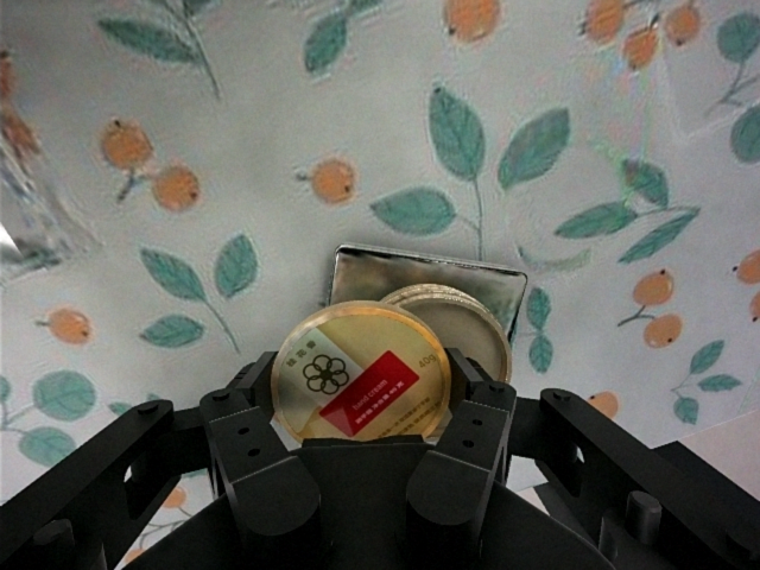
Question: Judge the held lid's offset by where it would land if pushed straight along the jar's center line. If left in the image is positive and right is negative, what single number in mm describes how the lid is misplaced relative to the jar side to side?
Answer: +31 mm

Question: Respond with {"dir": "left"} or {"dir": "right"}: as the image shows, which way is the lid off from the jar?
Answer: {"dir": "left"}

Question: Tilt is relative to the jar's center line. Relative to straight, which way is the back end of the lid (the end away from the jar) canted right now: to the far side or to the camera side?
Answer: Far side
